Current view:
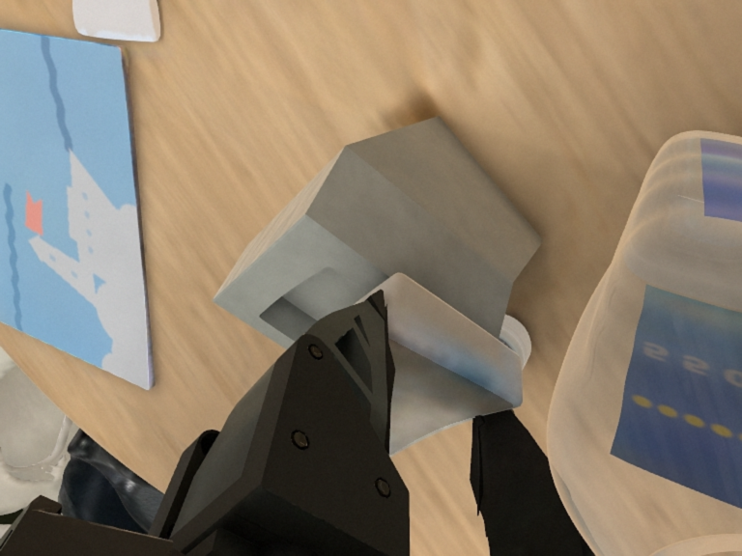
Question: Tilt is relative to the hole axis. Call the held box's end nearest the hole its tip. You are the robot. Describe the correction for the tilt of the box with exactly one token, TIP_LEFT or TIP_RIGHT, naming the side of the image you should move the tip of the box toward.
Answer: TIP_RIGHT

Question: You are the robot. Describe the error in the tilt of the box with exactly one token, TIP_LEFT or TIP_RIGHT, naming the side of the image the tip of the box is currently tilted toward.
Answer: TIP_LEFT

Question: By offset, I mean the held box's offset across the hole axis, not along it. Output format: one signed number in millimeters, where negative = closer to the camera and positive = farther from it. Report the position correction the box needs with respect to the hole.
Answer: 28.9

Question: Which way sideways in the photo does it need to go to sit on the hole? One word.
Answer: left

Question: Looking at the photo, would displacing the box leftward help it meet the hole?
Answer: Yes

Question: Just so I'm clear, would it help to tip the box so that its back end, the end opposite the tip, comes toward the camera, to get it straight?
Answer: No

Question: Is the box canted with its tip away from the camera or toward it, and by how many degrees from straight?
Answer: Tip away from the camera, 11°

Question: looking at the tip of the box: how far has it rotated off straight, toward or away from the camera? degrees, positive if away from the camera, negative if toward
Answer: +11°
